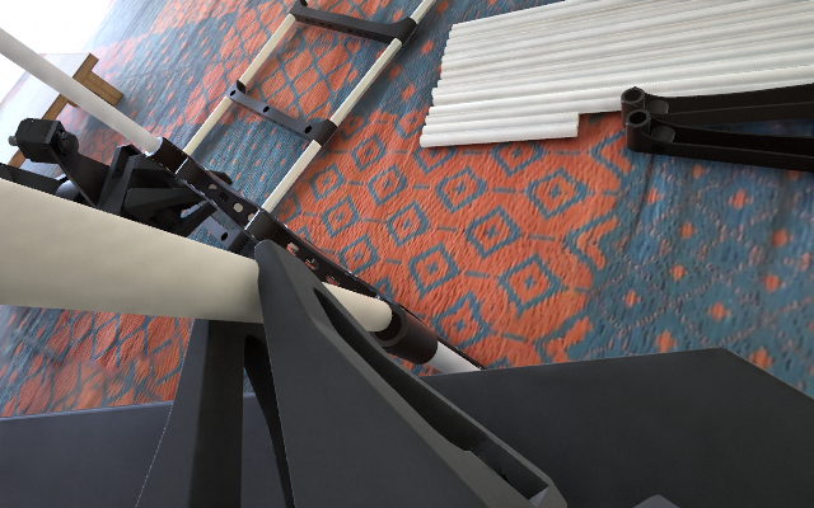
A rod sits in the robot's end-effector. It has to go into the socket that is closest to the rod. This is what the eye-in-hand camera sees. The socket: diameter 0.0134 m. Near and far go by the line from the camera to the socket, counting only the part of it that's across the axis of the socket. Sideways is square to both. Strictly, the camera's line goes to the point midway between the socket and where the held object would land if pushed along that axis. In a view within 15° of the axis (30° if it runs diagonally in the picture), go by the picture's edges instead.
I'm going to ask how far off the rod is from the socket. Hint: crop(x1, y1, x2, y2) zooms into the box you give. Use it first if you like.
crop(300, 240, 430, 370)
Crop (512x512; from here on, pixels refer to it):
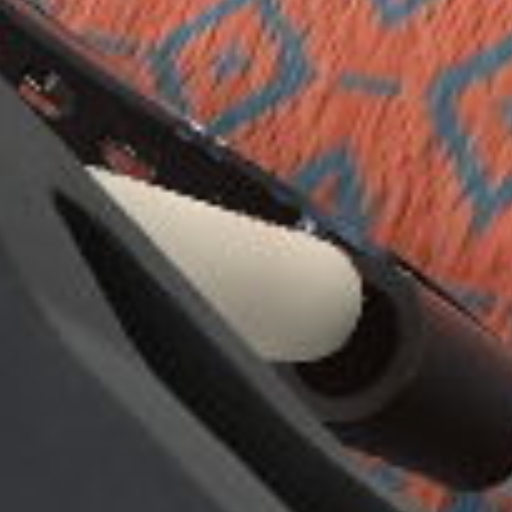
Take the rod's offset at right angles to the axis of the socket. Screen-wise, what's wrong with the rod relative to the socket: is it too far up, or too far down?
It's too far up on the screen.
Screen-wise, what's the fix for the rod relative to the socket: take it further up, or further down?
Take it further down on the screen.
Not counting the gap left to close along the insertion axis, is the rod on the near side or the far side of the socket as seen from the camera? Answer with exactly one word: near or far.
far
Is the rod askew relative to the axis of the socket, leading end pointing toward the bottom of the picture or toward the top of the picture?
Up
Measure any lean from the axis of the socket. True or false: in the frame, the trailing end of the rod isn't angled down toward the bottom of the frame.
False
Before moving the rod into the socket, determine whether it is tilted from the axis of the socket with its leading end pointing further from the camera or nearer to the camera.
Further
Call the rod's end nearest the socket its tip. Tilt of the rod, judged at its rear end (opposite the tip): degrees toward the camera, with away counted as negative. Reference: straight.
19.0°
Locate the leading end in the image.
(303, 299)
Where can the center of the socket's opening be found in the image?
(345, 338)
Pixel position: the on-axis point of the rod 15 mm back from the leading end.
(260, 290)
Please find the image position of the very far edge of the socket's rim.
(301, 312)
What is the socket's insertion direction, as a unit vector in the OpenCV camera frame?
[0.43, 0.42, 0.80]
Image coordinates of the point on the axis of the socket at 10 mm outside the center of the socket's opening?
(300, 312)
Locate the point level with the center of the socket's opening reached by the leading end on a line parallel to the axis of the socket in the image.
(323, 311)
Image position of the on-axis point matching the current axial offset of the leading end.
(324, 326)
